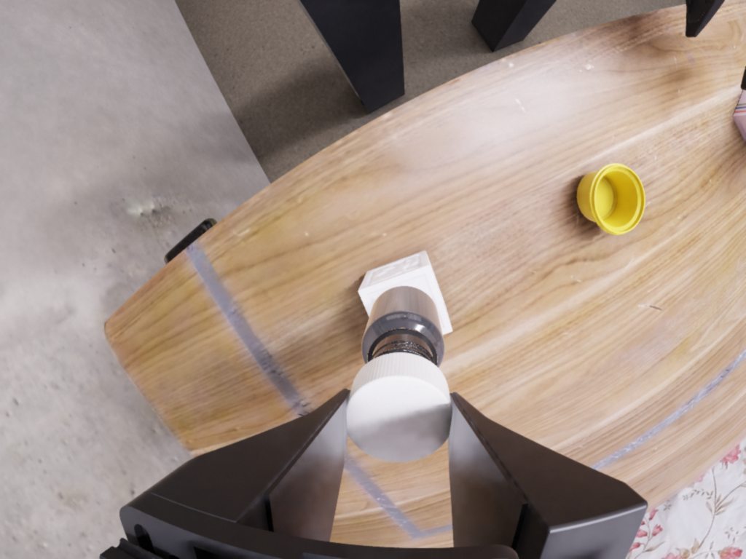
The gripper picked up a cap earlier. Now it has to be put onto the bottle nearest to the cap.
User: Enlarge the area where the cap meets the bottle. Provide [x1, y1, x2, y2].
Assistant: [280, 230, 520, 470]
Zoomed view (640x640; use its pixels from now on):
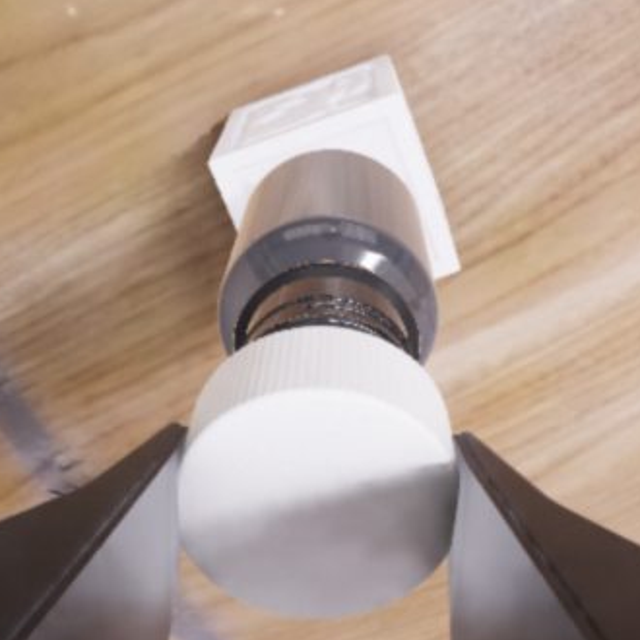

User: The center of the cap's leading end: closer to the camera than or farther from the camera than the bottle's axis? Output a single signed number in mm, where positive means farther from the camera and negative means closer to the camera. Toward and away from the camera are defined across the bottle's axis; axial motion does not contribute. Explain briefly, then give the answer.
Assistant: Leading end at [319, 441], bottle at [323, 397]
Gap along the axis ≈ 29.4 mm
Pushed straight on, it lands at [325, 341]
Its miss has a component of 56.0 px closer to the camera
Scale that way ≈ 4.8 px/mm
Offset = 56.0 / 4.8 = 11.7 mm
=> -11.7

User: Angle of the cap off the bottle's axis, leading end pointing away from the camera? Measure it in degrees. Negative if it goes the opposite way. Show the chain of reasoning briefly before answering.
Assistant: If it were straight, the cap would be seen about 36° from end-on
It's seen about 32° from end-on
Its back end leans 36 - 32 = 4° closer to the camera, so its leading end points farther from the camera
=> +4

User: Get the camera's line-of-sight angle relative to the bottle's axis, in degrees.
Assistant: 33°

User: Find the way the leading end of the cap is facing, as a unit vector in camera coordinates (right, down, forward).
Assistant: [0.10, -0.20, 0.97]

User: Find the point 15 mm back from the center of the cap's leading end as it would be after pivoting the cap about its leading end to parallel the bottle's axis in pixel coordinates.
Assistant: [315, 508]

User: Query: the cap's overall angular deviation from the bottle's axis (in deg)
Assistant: 4°
